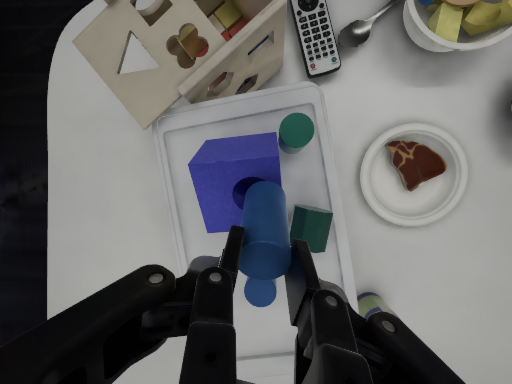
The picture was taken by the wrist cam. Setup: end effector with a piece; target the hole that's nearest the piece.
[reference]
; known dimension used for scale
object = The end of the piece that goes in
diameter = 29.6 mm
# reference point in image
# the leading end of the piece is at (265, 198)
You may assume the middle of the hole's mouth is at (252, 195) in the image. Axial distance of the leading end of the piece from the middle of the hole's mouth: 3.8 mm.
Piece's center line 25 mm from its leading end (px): (264, 219)
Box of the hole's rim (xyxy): [232, 176, 273, 212]
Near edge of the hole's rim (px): (253, 176)
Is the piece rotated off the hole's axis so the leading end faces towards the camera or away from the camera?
Towards
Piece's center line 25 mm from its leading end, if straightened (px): (265, 218)
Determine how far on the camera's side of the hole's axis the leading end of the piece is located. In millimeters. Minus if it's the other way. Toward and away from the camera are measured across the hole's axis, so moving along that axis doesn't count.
0.7
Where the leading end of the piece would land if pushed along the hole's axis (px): (265, 195)
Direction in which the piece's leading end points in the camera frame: [0.05, -0.54, 0.84]
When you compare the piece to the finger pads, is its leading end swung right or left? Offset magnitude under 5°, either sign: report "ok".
ok
